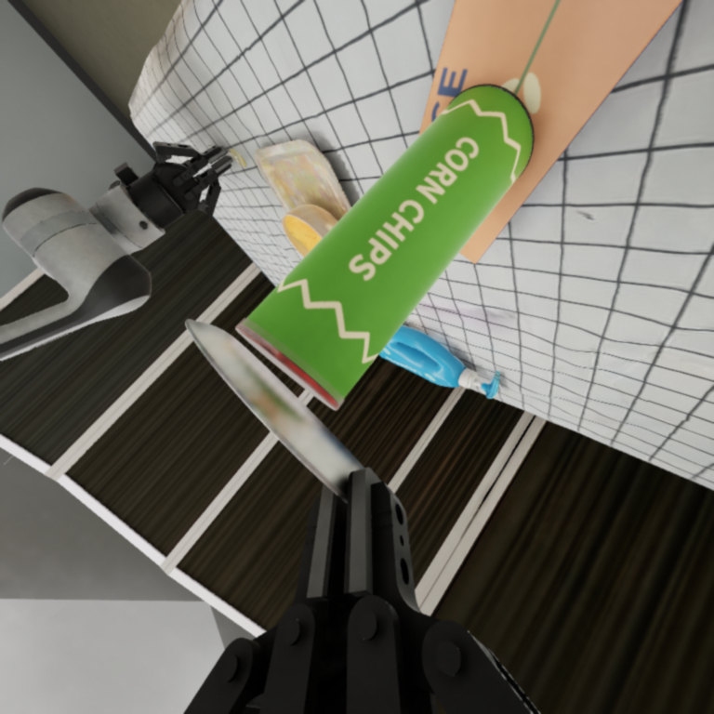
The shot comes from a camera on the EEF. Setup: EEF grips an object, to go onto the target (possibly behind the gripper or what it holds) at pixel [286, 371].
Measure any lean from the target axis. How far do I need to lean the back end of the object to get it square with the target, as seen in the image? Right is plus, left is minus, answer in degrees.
6°
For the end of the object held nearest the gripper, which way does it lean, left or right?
left
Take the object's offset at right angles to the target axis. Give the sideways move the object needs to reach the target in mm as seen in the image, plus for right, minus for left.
-18 mm
